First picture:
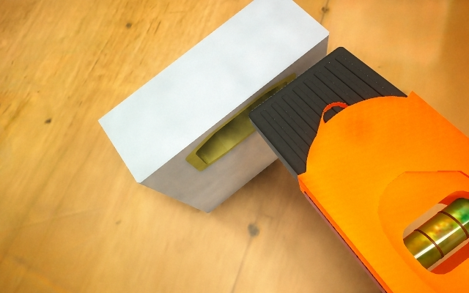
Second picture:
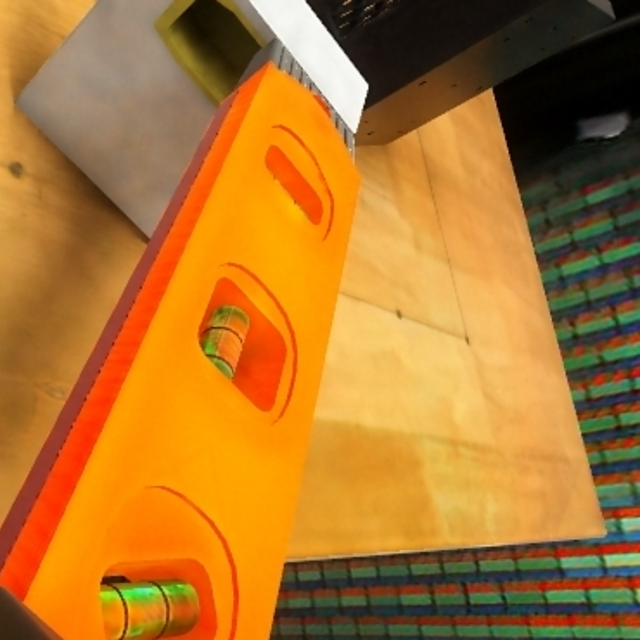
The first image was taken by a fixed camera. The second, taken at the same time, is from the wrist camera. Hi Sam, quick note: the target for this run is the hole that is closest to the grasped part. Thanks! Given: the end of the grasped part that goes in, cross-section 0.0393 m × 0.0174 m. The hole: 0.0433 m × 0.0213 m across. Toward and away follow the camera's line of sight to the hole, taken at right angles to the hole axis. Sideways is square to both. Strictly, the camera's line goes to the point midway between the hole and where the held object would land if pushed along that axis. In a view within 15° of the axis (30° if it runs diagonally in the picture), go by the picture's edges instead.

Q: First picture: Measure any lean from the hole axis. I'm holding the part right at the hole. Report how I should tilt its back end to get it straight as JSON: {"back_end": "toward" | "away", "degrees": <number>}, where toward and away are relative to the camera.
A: {"back_end": "away", "degrees": 4}
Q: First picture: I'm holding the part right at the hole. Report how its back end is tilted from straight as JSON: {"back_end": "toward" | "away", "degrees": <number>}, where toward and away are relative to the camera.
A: {"back_end": "toward", "degrees": 4}
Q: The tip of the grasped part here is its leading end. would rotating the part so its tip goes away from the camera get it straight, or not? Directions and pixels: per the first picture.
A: no
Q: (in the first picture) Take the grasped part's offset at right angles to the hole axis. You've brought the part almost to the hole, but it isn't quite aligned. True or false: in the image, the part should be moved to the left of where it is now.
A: True
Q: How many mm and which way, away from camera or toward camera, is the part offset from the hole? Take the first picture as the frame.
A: 9.7 mm toward the camera.
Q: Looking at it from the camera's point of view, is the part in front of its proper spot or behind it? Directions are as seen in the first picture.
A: front
